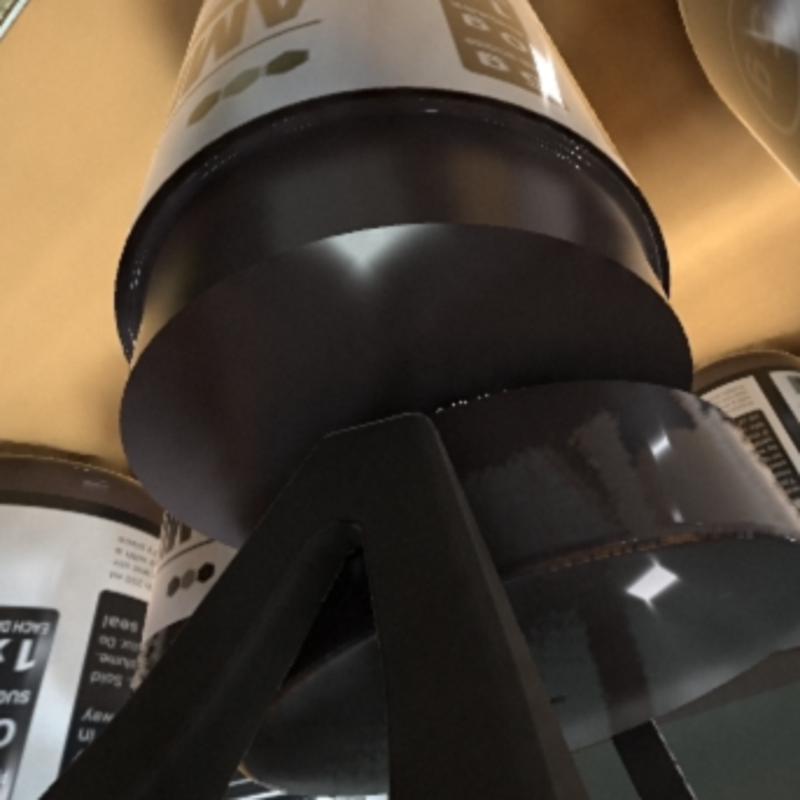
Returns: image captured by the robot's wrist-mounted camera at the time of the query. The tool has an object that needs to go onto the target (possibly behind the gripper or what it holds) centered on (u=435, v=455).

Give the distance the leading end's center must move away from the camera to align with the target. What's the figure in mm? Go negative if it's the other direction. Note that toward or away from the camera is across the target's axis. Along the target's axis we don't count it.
-25.5
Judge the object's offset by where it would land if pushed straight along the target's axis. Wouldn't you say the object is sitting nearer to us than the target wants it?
No
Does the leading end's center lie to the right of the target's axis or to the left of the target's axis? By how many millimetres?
10.0 mm right
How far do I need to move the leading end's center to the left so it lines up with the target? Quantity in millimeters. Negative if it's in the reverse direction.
10.0
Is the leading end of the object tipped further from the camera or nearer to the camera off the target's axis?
Further
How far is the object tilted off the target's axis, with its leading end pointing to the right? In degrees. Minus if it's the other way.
-4
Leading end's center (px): (515, 561)
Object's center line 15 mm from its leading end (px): (539, 640)
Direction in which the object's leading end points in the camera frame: [-0.26, -0.72, 0.64]
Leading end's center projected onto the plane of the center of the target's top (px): (505, 516)
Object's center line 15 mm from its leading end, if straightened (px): (533, 644)
